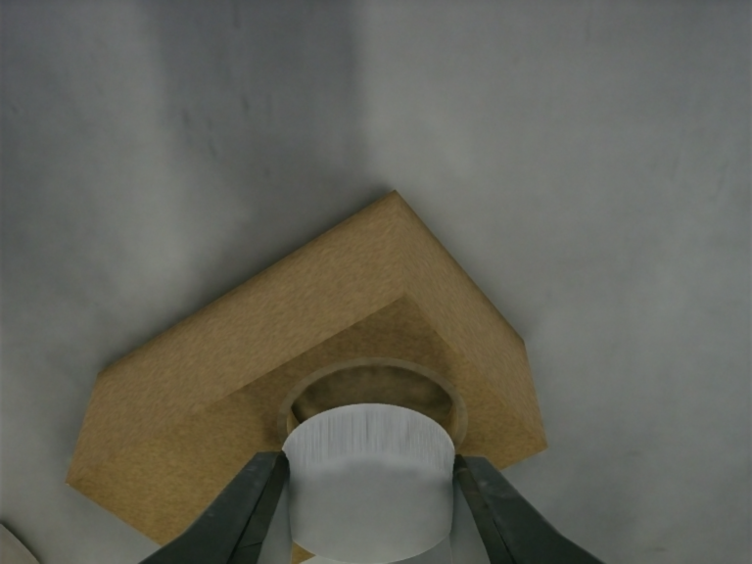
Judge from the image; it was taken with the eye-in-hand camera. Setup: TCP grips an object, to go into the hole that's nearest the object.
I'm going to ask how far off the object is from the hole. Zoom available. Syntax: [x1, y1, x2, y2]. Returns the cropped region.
[200, 224, 540, 564]
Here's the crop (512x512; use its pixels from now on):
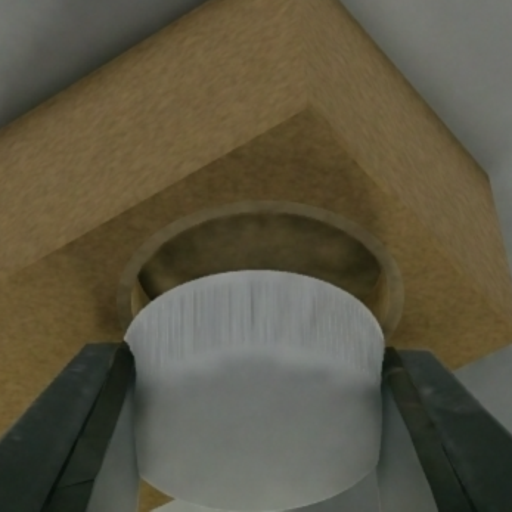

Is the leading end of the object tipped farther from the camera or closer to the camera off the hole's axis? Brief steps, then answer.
If it were straight, the object would be seen about 50° from end-on
It's seen about 54° from end-on
Its tail end leans 54 - 50 = 4° farther from the camera, so its leading end points closer to the camera
Final answer: closer

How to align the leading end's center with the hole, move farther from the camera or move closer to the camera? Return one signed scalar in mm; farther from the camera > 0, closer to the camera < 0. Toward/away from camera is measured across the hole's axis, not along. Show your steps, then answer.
Leading end at (253, 353), hole at (260, 304)
Gap along the axis ≈ 7.6 mm
Pushed straight in, it lands at (252, 300)
Its miss has a component of 4.4 px closer to the camera
Scale that way ≈ 6.07 px/mm
Offset = 4.4 / 6.07 = 0.7 mm
Final answer: 0.7

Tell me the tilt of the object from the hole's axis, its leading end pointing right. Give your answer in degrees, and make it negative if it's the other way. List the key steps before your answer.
Leading end at (253, 353)
10 mm back along its center line: (255, 434)
If it were straight, that would be at (255, 430)
The difference has a component of 0.3 px right
At about 9.81 px/mm, that's 0.3 / 9.81 = 0.0 mm
Its tail end leans asin(0.0 / 10) = 0° that way
Final answer: 0

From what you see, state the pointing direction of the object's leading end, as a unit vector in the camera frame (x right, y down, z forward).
[-0.03, -0.68, 0.74]

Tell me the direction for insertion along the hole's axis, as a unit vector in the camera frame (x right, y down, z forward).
[-0.03, -0.63, 0.78]

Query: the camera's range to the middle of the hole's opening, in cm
15.5 cm
